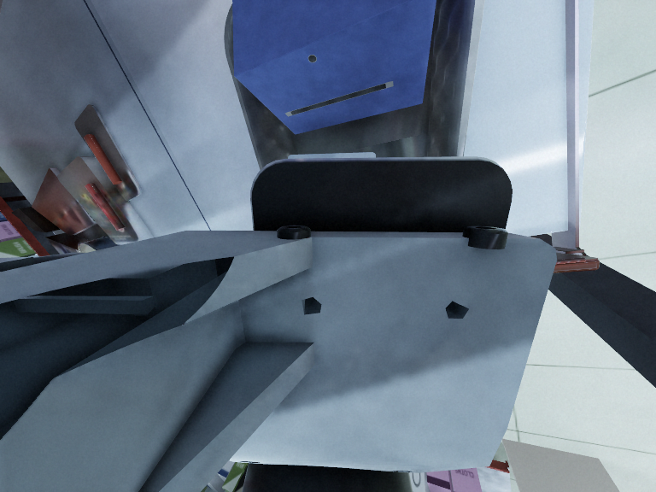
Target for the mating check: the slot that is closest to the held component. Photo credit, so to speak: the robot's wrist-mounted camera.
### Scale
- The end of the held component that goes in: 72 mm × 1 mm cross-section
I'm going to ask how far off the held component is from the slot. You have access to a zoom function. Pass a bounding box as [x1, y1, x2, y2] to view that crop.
[260, 30, 420, 190]
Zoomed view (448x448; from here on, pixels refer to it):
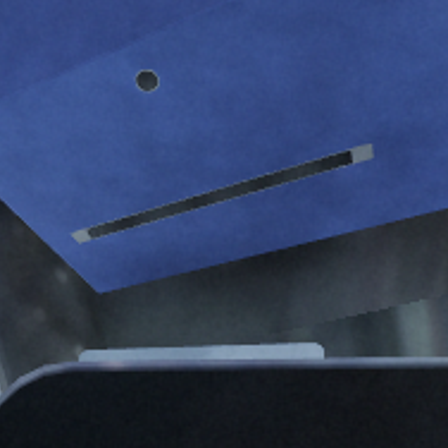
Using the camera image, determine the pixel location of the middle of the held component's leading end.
x=200, y=347
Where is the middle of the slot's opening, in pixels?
x=207, y=199
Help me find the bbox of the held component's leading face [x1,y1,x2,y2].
[80, 342, 322, 351]
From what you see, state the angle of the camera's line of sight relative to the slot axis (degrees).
55°
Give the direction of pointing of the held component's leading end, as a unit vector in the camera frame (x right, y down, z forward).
[-0.01, -1.00, -0.04]
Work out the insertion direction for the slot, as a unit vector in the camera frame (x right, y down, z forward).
[-0.01, -1.00, -0.03]
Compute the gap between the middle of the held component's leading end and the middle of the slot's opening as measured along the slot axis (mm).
34.5 mm
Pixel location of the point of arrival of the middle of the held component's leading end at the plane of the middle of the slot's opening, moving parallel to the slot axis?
x=199, y=226
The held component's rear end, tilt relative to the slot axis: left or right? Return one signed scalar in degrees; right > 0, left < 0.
0
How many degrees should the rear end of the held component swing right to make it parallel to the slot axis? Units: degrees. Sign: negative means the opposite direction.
0
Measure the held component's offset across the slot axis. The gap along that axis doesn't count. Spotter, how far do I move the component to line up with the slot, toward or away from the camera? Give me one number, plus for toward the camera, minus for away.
+10.7 mm
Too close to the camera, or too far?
Too far.
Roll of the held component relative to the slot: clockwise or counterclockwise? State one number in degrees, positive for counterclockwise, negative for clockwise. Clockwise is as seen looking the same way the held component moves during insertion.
-19
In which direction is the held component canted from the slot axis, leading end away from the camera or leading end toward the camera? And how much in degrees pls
0°
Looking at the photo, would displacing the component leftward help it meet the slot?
No
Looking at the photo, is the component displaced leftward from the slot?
Yes
